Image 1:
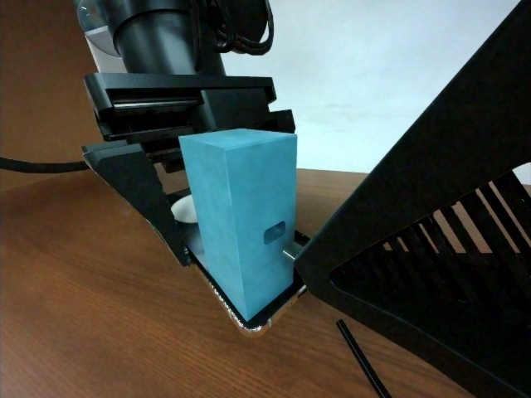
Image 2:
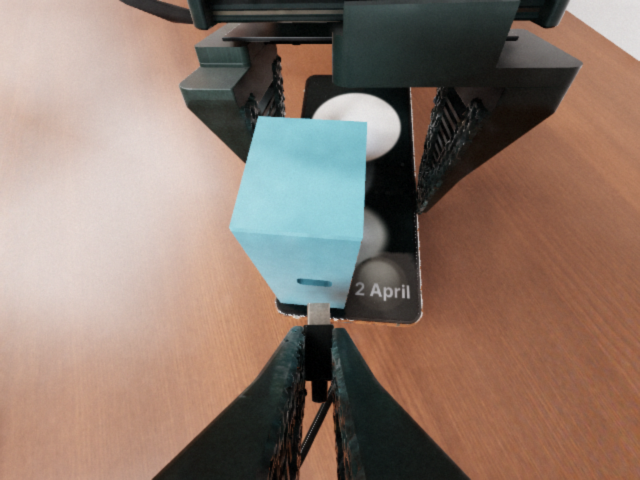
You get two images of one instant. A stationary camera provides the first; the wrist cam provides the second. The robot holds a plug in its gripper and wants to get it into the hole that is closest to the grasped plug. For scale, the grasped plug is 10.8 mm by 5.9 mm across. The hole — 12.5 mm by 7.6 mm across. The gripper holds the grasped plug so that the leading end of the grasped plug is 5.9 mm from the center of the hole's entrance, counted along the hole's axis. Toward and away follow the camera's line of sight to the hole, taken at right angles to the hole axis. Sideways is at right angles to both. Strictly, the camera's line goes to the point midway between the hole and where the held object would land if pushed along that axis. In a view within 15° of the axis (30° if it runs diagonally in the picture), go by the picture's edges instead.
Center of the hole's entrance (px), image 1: (275, 232)
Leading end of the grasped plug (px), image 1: (288, 247)
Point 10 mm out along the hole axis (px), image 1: (292, 243)
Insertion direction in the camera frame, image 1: [-0.65, -0.31, 0.69]
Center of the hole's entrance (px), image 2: (314, 282)
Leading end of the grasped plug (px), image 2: (318, 303)
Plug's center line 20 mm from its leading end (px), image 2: (319, 363)
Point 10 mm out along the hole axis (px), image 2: (311, 311)
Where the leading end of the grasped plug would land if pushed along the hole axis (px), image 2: (320, 287)
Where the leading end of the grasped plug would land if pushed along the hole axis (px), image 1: (278, 240)

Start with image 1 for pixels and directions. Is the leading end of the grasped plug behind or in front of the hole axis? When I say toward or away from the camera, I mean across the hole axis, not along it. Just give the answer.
Behind

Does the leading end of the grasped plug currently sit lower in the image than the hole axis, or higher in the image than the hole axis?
Lower

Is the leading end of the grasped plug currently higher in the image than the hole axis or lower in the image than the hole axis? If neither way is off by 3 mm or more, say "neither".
neither

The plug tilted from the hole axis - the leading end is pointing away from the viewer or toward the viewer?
Toward

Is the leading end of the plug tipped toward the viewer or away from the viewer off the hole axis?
Toward

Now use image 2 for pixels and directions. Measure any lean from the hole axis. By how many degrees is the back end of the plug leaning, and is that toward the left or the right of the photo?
6.7°, toward the right.

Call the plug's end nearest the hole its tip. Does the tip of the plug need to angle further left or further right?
Further right
